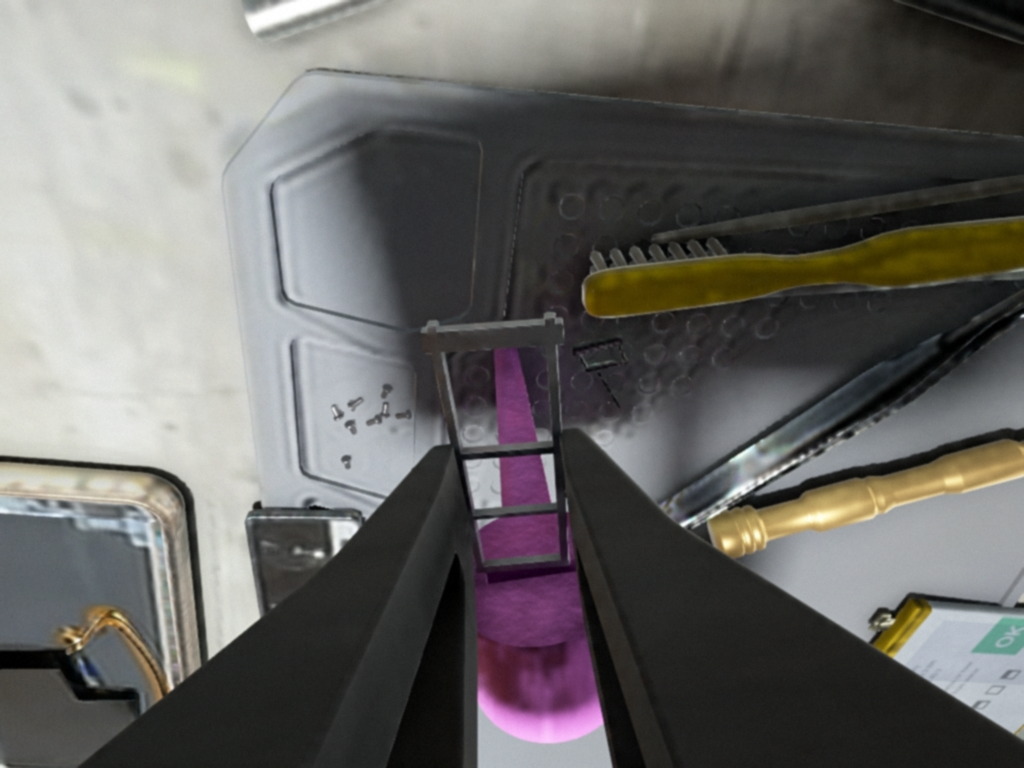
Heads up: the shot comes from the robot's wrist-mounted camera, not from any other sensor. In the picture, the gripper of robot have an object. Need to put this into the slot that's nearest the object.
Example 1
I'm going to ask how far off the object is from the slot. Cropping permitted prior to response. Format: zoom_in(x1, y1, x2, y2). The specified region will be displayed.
zoom_in(290, 250, 700, 660)
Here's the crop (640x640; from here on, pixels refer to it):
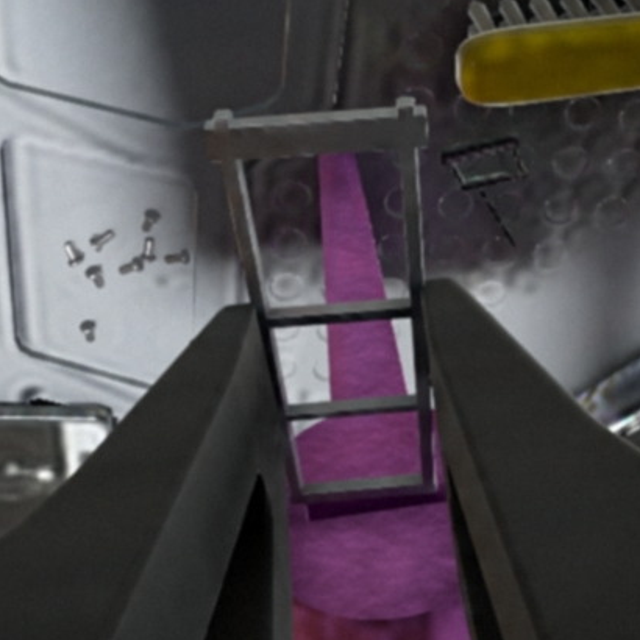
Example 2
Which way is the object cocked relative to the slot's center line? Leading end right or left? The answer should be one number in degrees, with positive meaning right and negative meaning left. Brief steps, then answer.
Leading end at (364, 497)
30 mm back along its center line: (327, 242)
If it were straight, that would be at (322, 245)
The difference has a component of 6.0 px right
At about 12.45 px/mm, that's 6.0 / 12.45 = 0.5 mm
Its back end leans asin(0.5 / 30) = 1° that way, so its leading end points left
=> -1
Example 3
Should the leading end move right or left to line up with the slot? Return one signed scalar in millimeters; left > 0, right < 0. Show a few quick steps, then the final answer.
Leading end at (364, 497), slot at (383, 501)
Gap along the axis ≈ 1.1 mm
Pushed straight in, it lands at (365, 505)
Its miss has a component of 18.3 px left
Scale that way ≈ 10.42 px/mm
Offset = 18.3 / 10.42 = 1.8 mm
=> -1.8
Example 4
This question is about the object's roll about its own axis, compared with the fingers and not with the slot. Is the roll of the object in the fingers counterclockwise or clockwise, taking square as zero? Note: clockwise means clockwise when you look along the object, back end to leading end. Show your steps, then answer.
Across its leading end, its midline runs from (290, 500) to (438, 495)
Square in the fingers, that would run from (290, 505) to (437, 490)
So it's rolled about 5° clockwise
=> Clockwise
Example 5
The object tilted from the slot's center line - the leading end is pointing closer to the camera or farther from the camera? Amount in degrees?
0 degrees
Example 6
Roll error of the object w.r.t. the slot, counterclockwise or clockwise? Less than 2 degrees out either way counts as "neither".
Clockwise
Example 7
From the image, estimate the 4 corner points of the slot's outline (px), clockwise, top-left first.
(305, 502), (458, 480), (462, 499), (306, 521)
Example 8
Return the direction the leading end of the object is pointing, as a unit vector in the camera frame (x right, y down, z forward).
[0.11, 0.83, 0.55]
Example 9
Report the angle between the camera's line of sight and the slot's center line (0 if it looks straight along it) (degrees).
41 degrees
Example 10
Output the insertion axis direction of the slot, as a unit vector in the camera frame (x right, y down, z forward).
[0.12, 0.82, 0.56]
